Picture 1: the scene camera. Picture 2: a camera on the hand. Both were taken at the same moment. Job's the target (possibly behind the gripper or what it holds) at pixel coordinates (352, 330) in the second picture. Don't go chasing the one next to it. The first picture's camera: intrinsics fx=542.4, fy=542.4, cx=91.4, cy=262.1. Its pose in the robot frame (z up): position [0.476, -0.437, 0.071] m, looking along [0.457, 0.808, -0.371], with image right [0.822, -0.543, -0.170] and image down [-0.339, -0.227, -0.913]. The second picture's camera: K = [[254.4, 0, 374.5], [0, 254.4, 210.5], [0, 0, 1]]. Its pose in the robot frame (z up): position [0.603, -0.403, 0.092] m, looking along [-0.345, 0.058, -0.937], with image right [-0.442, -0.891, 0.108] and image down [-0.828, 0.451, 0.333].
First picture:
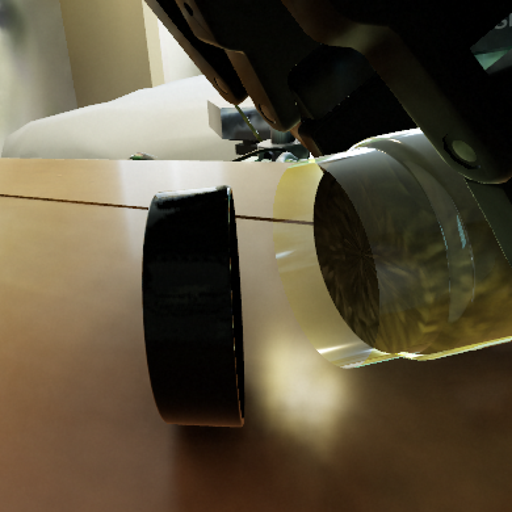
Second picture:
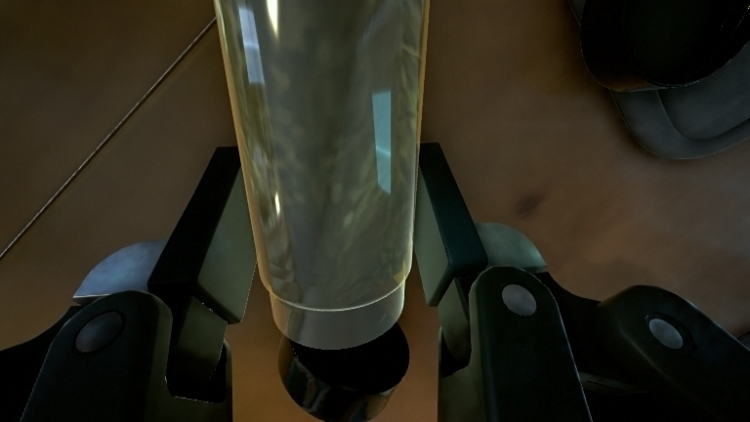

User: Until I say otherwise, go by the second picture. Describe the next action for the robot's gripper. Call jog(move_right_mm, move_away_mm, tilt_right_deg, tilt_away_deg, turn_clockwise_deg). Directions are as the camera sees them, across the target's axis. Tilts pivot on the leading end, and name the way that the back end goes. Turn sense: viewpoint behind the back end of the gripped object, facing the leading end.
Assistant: jog(8.1, 5.5, 20, 7, 0)
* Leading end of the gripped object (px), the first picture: (316, 264)
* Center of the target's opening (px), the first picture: (237, 303)
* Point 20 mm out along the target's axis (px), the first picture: (355, 300)
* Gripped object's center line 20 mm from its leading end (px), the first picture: (416, 242)
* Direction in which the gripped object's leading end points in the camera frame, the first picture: [-0.98, 0.21, -0.04]
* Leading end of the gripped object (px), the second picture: (340, 295)
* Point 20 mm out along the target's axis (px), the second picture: (372, 283)
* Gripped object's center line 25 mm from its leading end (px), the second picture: (337, 222)
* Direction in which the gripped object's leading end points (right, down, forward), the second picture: [-0.01, 0.94, 0.35]
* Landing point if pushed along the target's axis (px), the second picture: (325, 331)
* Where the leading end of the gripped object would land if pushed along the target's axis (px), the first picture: (237, 268)
